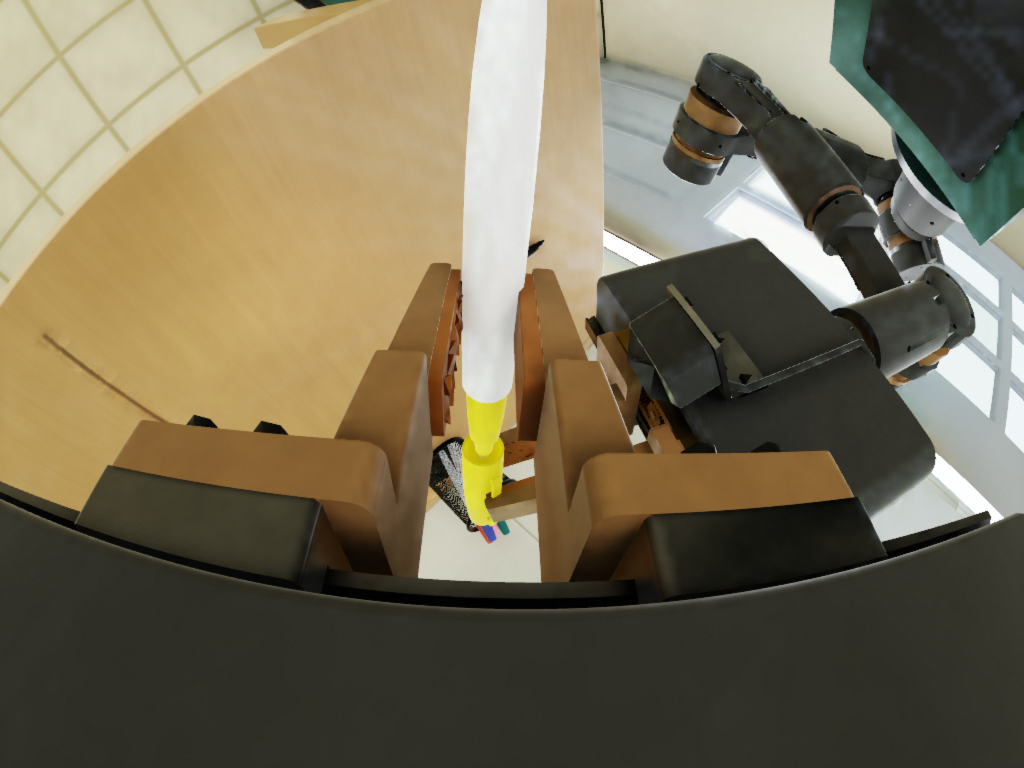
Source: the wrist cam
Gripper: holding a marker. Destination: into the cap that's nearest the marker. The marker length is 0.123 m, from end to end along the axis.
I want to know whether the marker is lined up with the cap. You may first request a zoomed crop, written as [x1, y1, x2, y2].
[410, 380, 540, 510]
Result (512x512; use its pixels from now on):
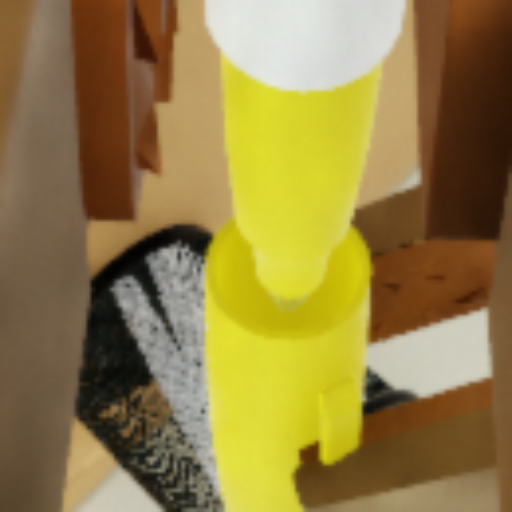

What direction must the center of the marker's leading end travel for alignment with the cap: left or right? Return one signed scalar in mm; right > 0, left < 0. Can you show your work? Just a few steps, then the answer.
Leading end at (288, 307), cap at (288, 268)
Gap along the axis ≈ 0.2 mm
Pushed straight in, it lands at (288, 308)
Its miss has a component of 1.6 px right
Scale that way ≈ 12.72 px/mm
Offset = 1.6 / 12.72 = 0.1 mm
Answer: -0.1

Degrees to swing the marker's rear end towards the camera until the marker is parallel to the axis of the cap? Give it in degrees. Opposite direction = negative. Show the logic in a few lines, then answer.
Leading end at (288, 307)
30 mm back along its center line: (300, 76)
If it were straight, that would be at (294, 67)
The difference has a component of 8.8 px closer to the camera
At about 12.23 px/mm, that's 8.8 / 12.23 = 0.7 mm
Its rear end leans asin(0.7 / 30) = 1° that way, so its leading end points farther from the camera
Answer: -1

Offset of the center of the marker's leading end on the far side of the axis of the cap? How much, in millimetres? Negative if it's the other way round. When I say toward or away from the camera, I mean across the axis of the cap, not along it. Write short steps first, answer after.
Leading end at (288, 307), cap at (288, 268)
Gap along the axis ≈ 0.2 mm
Pushed straight in, it lands at (288, 308)
Its miss has a component of 40.2 px closer to the camera
Scale that way ≈ 10.82 px/mm
Offset = 40.2 / 10.82 = 3.7 mm
Answer: -3.7

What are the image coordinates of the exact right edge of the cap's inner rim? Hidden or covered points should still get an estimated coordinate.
(361, 270)

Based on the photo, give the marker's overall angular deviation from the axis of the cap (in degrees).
2°

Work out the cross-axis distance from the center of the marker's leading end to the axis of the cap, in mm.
3.7 mm
